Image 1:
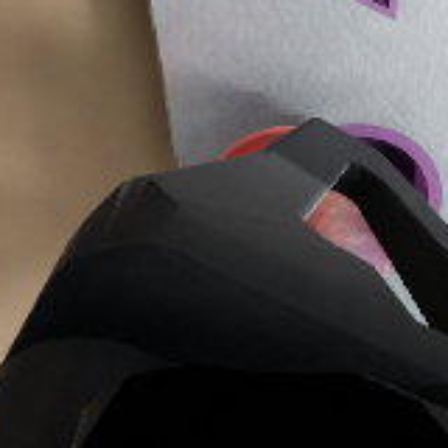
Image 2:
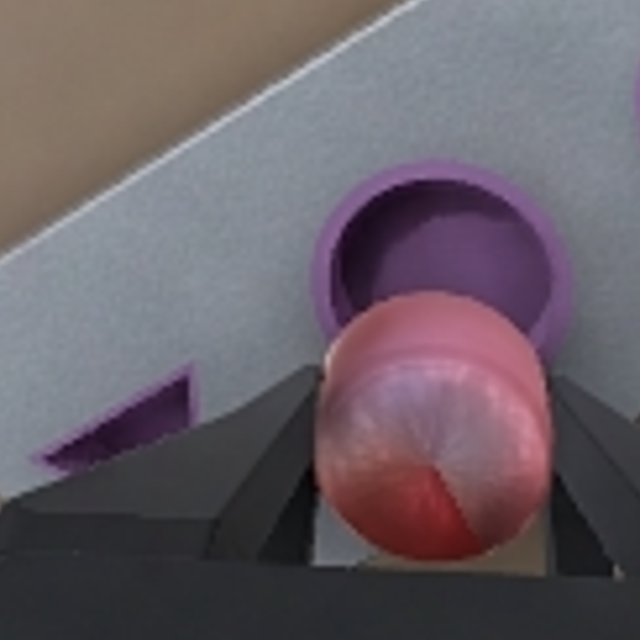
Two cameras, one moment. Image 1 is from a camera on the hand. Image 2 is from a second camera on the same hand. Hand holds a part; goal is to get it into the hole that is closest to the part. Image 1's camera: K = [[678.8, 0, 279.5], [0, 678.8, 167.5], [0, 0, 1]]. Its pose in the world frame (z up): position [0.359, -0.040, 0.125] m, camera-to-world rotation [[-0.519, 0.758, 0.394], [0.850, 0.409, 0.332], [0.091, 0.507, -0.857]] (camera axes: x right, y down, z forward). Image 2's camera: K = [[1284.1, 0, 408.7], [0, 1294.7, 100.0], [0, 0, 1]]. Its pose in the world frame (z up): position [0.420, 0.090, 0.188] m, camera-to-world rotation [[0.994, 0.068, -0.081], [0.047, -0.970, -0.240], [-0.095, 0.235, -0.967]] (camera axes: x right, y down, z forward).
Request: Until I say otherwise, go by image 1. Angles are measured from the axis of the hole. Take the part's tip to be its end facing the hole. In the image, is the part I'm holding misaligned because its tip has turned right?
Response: Yes
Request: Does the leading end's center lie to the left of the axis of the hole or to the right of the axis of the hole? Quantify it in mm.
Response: 10 mm left
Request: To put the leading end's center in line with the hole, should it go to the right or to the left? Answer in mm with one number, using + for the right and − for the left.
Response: 10
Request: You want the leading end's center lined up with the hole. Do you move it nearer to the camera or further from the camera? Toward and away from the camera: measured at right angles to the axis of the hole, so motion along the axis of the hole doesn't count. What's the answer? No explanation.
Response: Further
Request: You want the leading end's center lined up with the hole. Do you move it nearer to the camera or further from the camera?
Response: Further
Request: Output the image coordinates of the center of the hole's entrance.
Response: [346, 208]
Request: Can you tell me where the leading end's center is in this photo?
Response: [292, 201]
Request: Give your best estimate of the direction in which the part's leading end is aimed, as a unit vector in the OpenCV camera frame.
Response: [0.00, -0.53, 0.85]
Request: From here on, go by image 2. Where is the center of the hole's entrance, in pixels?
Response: [441, 289]
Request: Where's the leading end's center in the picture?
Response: [433, 396]
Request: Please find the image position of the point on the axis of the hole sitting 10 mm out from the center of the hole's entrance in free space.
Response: [435, 316]
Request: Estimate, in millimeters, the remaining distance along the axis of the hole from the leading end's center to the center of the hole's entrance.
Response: 7 mm
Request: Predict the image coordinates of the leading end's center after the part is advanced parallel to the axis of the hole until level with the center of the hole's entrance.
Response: [437, 375]
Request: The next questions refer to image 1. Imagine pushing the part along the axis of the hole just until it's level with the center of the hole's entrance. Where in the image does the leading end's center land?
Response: [288, 182]
